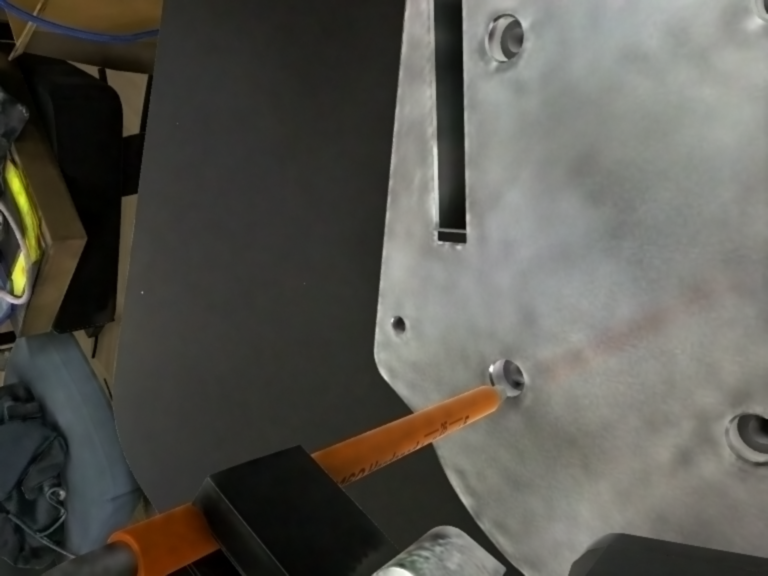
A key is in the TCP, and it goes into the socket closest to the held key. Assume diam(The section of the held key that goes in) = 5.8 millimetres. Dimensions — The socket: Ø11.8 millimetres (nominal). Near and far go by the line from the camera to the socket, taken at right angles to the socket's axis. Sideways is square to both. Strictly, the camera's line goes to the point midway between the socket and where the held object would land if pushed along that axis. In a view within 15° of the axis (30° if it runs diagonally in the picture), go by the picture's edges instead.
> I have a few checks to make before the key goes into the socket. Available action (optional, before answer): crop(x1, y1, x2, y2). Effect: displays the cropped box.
crop(450, 340, 580, 470)
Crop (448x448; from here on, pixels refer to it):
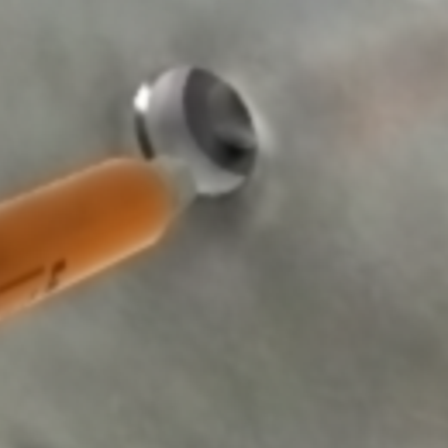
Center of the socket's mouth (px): (194, 132)
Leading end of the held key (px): (174, 182)
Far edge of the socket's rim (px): (148, 154)
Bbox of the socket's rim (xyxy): [140, 68, 250, 196]
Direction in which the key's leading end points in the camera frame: [0.49, -0.02, 0.87]
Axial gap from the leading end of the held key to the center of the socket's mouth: 3.3 mm
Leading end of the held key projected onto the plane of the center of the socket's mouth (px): (196, 171)
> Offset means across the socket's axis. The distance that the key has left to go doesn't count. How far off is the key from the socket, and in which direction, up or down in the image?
3.2 mm down
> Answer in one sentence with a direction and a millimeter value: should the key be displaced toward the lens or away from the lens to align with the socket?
It should be displaced 1.8 mm toward the lens.
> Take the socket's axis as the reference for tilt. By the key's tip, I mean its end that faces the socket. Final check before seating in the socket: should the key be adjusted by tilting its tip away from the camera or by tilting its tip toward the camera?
It should be adjusted by tilting its tip 18° toward the camera.
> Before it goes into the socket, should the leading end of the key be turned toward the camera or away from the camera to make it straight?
toward
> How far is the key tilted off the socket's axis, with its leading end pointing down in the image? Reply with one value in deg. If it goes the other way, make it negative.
1
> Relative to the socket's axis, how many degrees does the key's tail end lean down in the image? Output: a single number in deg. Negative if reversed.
-1
